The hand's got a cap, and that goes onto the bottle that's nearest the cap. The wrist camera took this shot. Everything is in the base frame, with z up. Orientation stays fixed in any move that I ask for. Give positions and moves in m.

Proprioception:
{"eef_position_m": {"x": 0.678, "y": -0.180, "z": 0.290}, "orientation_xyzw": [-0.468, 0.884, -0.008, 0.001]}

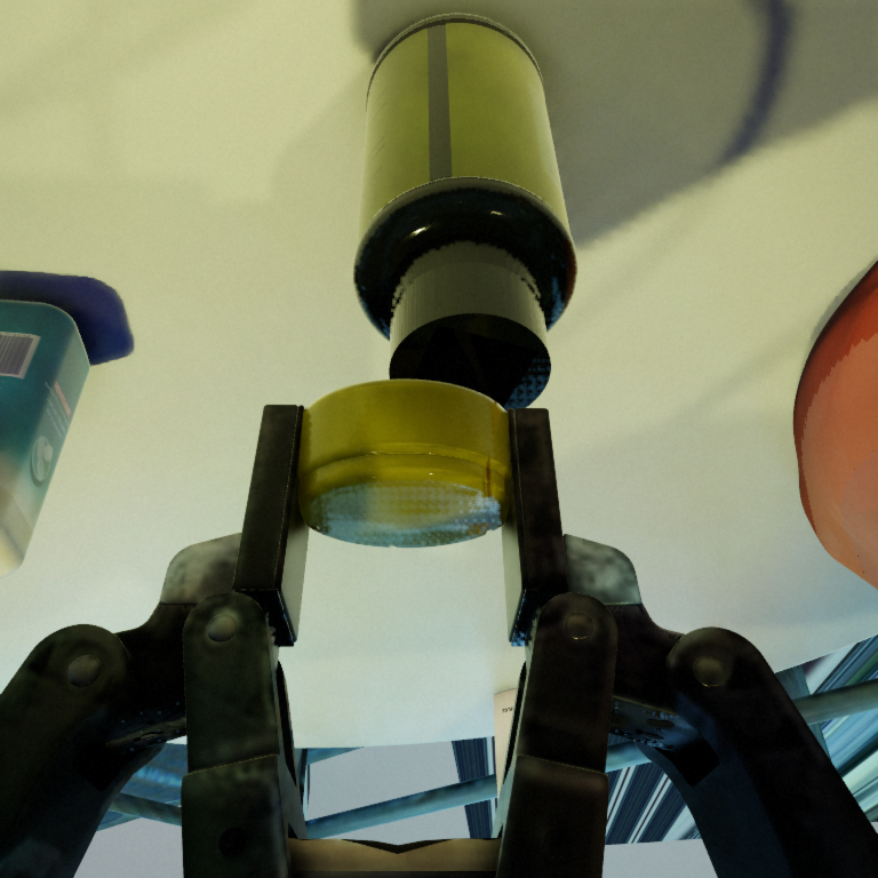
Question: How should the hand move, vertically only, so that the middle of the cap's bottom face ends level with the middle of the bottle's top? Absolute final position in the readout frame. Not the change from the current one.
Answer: {"x": 0.678, "y": -0.180, "z": 0.275}
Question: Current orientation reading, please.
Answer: [-0.468, 0.884, -0.008, 0.001]
